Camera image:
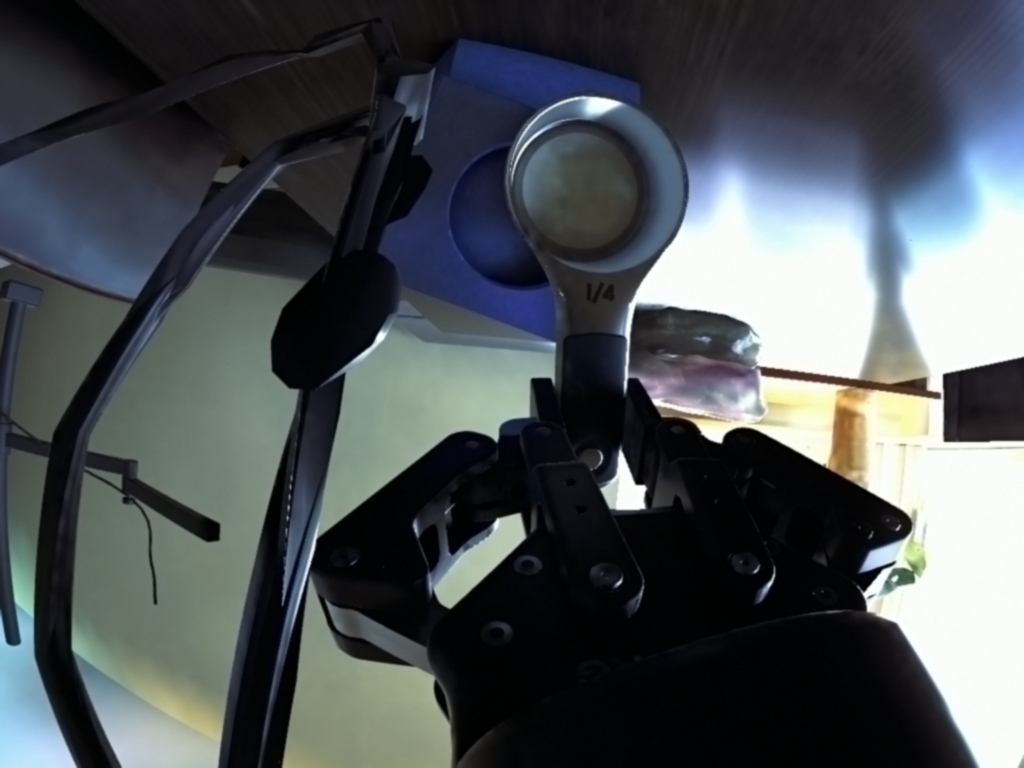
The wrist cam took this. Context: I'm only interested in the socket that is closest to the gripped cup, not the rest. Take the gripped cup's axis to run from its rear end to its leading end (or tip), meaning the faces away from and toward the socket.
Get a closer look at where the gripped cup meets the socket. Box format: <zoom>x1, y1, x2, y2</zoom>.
<zoom>380, 0, 820, 440</zoom>
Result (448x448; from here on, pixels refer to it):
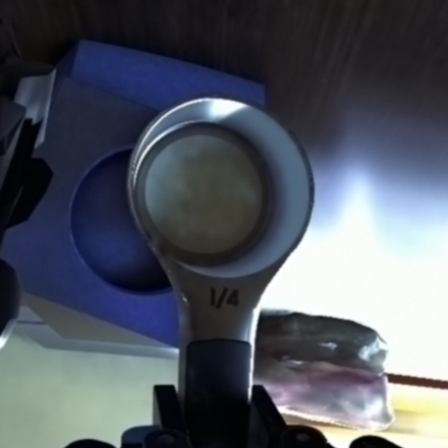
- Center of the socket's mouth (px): (147, 219)
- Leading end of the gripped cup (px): (204, 193)
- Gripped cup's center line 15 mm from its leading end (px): (217, 189)
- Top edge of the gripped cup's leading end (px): (204, 121)
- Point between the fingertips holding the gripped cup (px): (207, 410)
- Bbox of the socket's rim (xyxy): [68, 143, 223, 295]
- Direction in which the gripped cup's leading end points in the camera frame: [-0.13, -0.29, 0.95]
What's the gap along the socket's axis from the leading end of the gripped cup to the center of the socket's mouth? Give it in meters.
Can't tell exactly when looking along the axis: probably 0.0000 to 0.0160 m. A look from the side would settle it.
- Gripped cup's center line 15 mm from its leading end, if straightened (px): (214, 191)
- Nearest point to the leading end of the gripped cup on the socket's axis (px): (148, 219)
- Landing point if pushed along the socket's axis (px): (201, 194)
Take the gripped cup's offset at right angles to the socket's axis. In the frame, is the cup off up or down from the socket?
up
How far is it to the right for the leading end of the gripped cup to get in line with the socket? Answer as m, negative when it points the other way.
-0.0194
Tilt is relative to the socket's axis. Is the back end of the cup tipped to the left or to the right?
right
